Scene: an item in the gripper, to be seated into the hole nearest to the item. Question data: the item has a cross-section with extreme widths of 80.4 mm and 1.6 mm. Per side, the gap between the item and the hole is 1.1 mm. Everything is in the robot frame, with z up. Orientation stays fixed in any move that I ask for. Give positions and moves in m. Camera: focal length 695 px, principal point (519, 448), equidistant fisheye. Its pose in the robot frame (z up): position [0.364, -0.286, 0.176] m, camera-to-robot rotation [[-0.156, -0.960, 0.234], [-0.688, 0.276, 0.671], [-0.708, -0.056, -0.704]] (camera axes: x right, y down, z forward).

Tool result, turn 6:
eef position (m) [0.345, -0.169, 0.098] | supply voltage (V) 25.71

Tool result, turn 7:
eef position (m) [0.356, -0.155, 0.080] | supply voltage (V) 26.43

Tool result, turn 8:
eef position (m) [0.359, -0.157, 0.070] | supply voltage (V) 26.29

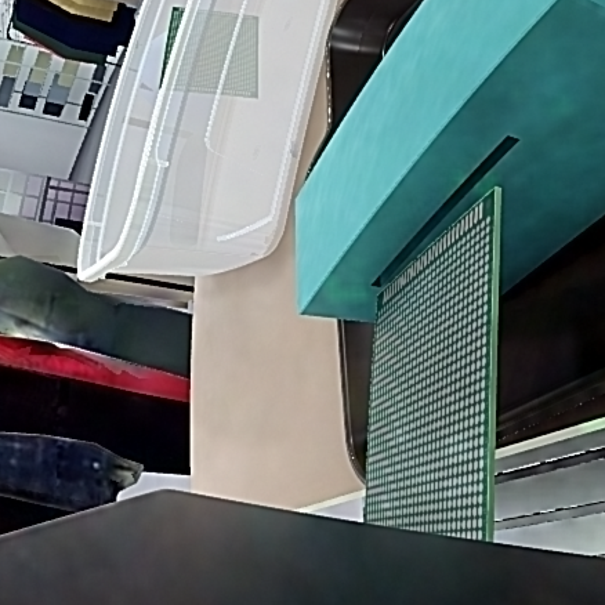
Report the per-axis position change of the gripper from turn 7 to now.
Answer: [0.003, -0.002, -0.010]

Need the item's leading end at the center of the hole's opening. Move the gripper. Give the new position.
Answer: [0.368, -0.159, 0.068]
